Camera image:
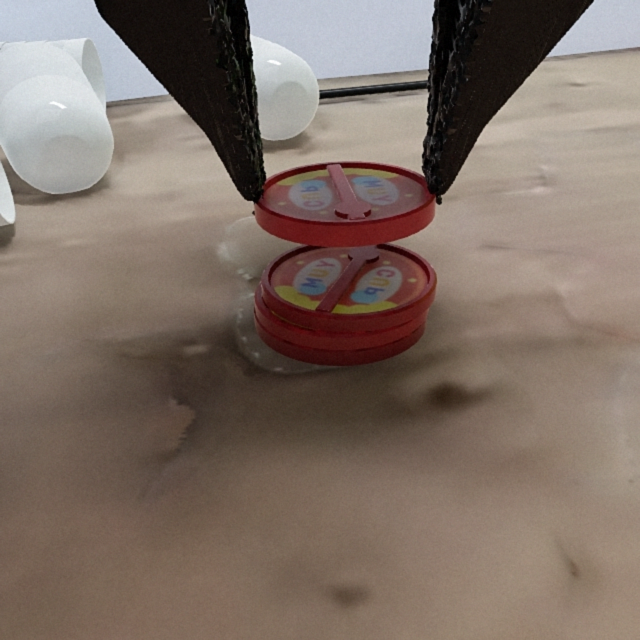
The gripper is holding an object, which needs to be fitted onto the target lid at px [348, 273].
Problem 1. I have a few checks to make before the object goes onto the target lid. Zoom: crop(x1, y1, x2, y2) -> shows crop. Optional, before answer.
crop(260, 70, 550, 360)
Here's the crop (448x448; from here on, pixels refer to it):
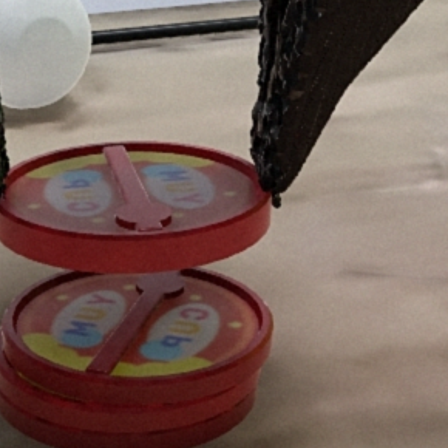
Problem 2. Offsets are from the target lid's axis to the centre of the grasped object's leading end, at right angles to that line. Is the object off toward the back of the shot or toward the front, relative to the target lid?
Toward the back
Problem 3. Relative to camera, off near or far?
Far
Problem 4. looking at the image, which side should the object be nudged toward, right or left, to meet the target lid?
right
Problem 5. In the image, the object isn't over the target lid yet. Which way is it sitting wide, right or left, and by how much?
Left, 1 mm
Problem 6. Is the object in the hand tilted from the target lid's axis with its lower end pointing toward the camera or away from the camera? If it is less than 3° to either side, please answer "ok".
ok
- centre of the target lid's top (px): (136, 314)
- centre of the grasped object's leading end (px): (130, 217)
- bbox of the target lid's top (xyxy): [1, 258, 274, 382]
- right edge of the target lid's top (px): (274, 313)
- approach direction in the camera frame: [0.02, 0.86, 0.51]
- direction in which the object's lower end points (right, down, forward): [0.03, 0.87, 0.50]
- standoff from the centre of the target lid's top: 17 mm
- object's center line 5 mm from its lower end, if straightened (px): (130, 190)
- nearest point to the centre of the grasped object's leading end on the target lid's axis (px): (136, 227)
